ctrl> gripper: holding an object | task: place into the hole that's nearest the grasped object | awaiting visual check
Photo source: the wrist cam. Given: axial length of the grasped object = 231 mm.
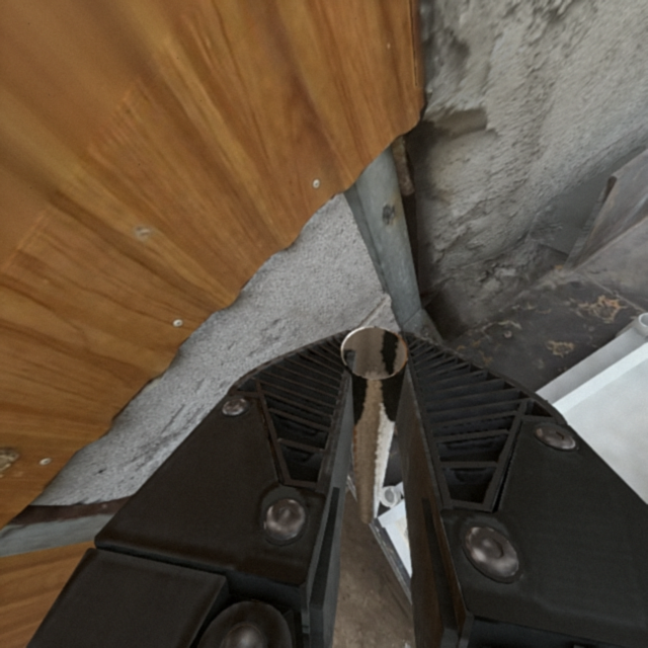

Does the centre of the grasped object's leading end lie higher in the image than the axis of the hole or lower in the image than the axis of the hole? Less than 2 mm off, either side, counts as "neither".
Lower
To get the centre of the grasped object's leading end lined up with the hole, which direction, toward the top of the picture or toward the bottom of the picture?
Up
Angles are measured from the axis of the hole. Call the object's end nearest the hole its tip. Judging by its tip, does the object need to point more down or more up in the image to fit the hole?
up
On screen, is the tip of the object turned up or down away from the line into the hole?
down
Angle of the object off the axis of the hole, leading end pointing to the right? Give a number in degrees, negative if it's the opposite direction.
-13
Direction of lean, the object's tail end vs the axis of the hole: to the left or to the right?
Right
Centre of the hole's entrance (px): (387, 496)
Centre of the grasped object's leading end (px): (367, 512)
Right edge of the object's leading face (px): (376, 513)
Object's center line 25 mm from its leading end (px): (367, 507)
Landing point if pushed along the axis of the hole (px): (387, 502)
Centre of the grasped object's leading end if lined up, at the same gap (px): (367, 503)
